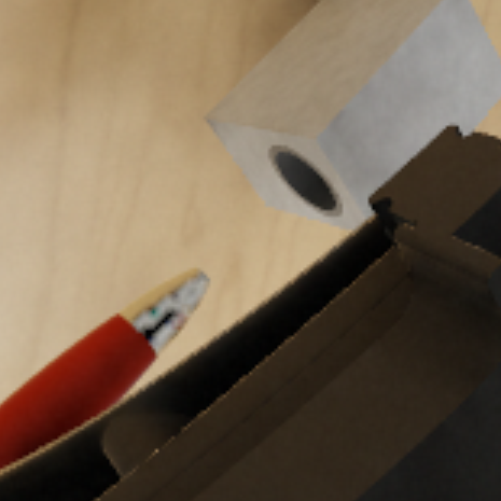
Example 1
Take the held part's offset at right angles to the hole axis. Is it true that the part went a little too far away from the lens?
Yes

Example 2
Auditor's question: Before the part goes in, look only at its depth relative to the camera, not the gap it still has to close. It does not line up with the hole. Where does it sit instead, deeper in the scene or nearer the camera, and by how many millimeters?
Deeper in the scene, 3.4 mm

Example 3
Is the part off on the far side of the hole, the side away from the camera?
Yes

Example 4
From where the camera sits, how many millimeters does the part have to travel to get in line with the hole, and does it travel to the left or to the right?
1.6 mm, to the right

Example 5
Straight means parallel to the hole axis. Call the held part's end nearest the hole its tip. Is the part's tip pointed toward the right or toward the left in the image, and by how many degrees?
Toward the right, 3.6°
